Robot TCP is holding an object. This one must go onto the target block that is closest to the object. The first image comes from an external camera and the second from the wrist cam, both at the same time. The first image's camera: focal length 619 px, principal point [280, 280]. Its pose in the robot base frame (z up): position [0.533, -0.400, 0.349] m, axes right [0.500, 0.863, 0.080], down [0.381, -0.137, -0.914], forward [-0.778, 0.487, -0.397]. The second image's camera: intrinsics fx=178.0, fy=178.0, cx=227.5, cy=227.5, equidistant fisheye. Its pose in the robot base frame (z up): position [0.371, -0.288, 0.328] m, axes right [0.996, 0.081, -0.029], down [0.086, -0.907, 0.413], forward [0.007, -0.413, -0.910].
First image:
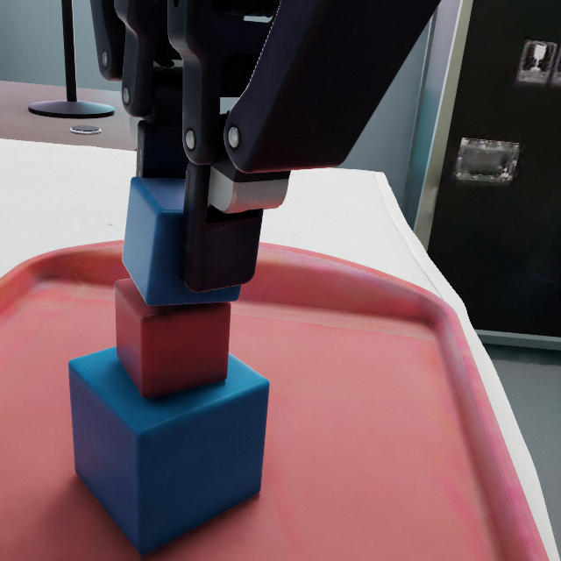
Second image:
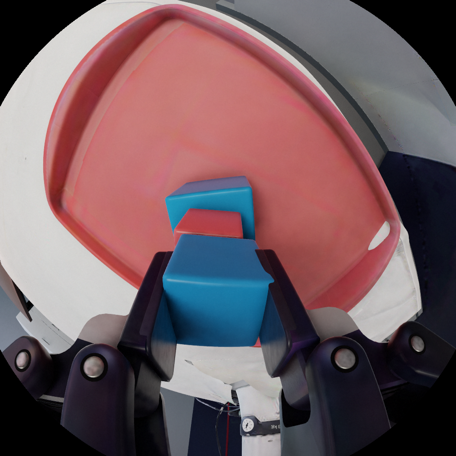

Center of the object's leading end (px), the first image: [178, 282]
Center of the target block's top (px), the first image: [171, 290]
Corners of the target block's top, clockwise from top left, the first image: [113, 279], [196, 267], [232, 302], [142, 317]
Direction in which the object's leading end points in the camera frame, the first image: [-0.21, 0.88, 0.42]
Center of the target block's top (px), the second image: [206, 262]
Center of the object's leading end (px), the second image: [215, 268]
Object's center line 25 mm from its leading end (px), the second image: [216, 311]
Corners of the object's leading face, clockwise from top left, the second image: [180, 232], [255, 238], [243, 295], [180, 291]
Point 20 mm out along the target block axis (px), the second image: [199, 294]
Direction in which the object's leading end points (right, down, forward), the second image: [-0.07, -0.33, 0.94]
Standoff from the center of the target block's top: 5 mm
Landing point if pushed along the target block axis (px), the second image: [216, 261]
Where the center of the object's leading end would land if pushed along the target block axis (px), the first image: [178, 295]
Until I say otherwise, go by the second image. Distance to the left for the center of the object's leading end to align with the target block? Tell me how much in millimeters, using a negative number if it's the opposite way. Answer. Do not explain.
4
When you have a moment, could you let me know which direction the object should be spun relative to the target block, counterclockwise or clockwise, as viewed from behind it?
Counterclockwise
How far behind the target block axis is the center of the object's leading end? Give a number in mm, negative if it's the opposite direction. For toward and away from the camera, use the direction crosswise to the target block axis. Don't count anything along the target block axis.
-1
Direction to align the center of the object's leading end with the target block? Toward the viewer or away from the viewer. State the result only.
Away
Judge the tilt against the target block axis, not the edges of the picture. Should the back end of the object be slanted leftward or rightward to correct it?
It should be slanted leftward.
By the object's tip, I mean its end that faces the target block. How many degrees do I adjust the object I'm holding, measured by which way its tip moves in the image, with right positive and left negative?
5°
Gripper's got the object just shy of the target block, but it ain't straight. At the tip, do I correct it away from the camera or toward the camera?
Toward
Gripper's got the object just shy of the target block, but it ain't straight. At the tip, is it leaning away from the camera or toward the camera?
Away
